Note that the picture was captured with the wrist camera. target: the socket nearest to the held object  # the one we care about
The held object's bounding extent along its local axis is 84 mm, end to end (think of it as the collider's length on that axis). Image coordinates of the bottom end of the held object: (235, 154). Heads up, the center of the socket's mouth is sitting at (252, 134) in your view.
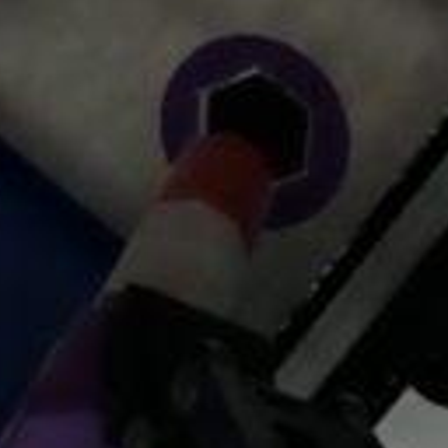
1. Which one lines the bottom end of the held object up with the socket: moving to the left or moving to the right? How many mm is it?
right, 2.1 mm
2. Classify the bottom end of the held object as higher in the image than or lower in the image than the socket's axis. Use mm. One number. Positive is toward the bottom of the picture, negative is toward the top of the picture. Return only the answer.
3.1
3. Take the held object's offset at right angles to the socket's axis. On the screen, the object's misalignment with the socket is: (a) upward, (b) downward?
(b) downward
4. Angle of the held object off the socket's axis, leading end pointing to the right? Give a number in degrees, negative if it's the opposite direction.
-10
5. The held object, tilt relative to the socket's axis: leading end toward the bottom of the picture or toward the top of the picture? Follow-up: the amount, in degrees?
up, 7 deg
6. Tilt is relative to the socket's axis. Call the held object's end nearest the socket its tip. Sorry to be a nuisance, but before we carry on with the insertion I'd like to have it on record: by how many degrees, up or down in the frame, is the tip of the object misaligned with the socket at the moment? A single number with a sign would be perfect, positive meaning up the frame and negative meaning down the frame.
+7°
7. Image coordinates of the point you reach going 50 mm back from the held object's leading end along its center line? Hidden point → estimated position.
(158, 317)
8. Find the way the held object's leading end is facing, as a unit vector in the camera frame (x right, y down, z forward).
[0.21, -0.35, 0.91]
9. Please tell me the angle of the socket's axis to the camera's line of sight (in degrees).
27 deg
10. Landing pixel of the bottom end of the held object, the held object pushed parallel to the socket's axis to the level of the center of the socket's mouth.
(240, 150)
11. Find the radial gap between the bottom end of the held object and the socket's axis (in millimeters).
3.7 mm
